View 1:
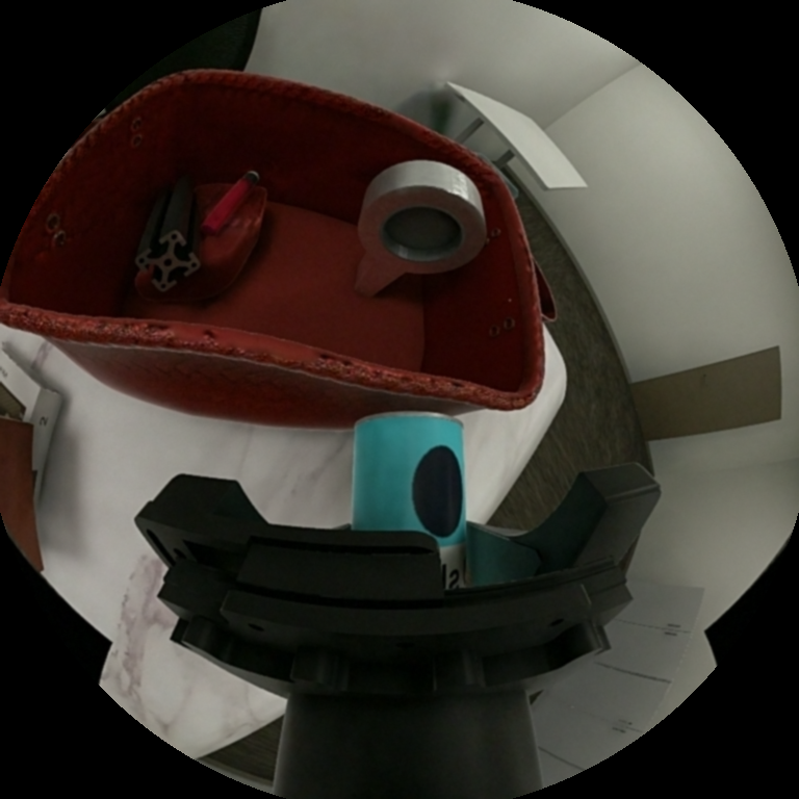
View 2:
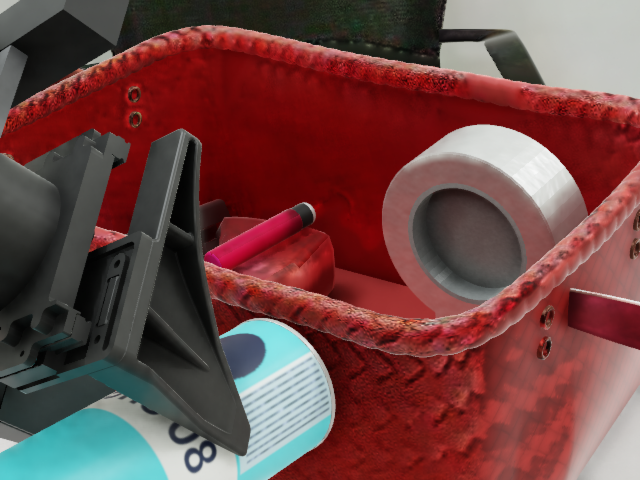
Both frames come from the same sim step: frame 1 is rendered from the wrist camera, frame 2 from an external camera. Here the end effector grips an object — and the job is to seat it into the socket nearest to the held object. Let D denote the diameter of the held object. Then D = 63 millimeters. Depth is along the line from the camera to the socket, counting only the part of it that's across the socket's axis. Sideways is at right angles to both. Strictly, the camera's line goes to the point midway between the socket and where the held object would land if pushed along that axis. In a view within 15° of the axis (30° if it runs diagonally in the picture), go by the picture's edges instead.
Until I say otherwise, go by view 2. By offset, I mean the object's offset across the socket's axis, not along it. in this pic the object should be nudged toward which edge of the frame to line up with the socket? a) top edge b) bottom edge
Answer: b
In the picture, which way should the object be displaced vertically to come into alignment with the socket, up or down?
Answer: Down
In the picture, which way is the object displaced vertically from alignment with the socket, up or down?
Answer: Up
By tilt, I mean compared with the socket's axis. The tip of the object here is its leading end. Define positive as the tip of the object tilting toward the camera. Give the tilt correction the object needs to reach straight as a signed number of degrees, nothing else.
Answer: 5.5
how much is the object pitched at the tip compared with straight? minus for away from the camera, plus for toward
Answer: -5.5°
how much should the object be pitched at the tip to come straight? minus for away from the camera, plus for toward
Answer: +5.5°
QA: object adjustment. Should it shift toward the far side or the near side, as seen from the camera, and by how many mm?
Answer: Near side, 1 mm
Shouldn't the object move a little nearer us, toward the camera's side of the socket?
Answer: Yes
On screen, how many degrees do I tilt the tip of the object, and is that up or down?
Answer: 6.6°, up
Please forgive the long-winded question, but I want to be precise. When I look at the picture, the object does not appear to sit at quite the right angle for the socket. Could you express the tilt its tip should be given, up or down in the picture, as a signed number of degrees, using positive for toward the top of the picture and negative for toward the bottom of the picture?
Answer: +6.6°
